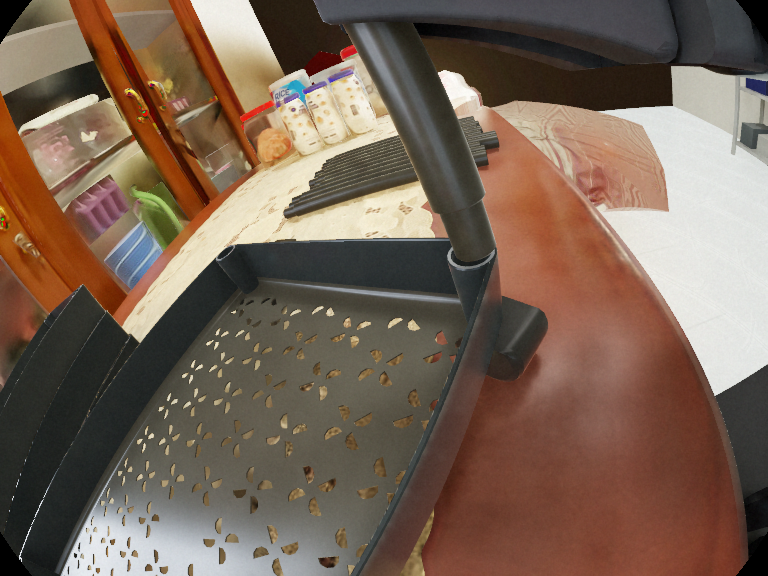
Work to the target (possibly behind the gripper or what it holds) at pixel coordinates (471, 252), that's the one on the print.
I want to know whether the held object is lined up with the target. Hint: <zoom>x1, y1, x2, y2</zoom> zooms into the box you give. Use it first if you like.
<zoom>420, 100, 660, 340</zoom>
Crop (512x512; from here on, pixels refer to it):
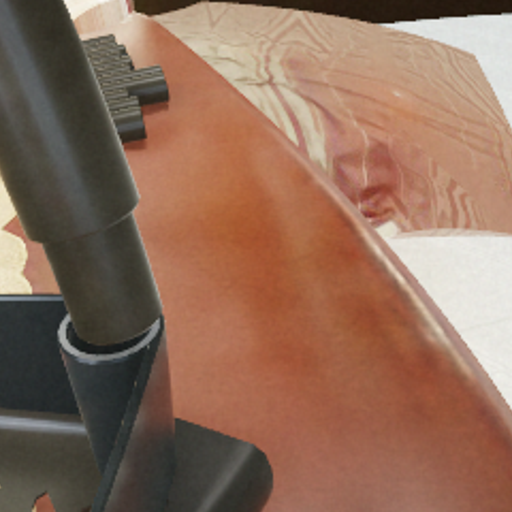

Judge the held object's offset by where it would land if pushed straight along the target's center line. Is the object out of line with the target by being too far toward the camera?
Yes

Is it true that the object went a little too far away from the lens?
No

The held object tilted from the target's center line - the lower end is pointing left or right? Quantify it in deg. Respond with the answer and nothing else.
6° right

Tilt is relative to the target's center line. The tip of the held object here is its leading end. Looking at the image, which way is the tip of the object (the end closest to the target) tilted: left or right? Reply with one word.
right

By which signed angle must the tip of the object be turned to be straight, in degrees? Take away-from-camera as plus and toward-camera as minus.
+10°

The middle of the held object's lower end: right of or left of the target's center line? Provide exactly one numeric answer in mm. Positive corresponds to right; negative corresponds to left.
1.9

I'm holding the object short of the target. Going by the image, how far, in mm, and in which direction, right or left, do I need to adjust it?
1.9 mm, left
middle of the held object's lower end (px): (120, 321)
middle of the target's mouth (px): (108, 325)
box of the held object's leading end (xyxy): [77, 297, 163, 347]
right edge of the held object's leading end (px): (163, 307)
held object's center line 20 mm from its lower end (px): (75, 197)
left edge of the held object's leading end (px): (76, 334)
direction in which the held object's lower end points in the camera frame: [0.42, 0.79, 0.45]
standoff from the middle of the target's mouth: 7.0 mm
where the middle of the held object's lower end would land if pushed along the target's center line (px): (127, 356)
